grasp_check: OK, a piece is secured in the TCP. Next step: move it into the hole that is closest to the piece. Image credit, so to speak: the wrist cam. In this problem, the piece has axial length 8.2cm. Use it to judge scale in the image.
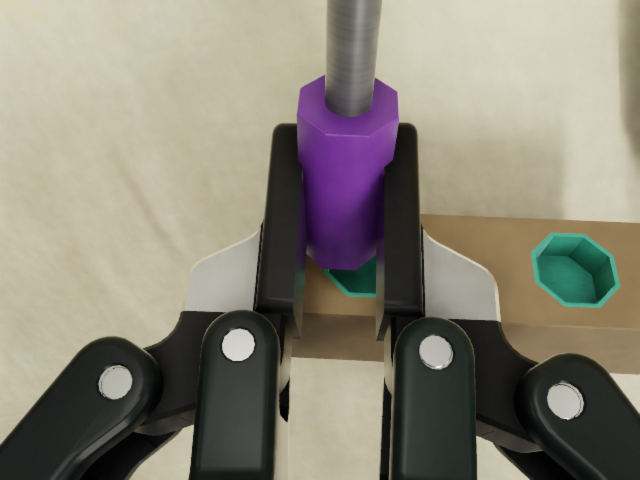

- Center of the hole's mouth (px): (365, 259)
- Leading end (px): (340, 239)
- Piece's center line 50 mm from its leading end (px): (352, 36)
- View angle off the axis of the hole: 28°
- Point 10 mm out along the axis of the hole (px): (367, 239)
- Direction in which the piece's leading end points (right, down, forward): [-0.01, 0.61, 0.79]
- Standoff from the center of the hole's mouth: 14.6 mm
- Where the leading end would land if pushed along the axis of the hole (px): (338, 268)
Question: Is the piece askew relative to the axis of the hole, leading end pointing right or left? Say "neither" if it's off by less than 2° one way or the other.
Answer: neither
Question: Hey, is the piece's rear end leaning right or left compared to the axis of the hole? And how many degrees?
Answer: 0°
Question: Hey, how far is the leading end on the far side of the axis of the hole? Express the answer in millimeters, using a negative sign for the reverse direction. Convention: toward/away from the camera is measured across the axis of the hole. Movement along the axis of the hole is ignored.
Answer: -3.0
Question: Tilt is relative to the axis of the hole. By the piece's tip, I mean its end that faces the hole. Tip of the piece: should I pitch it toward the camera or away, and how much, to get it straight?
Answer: Away, 8°
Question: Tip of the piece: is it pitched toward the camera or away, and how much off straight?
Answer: Toward, 8°
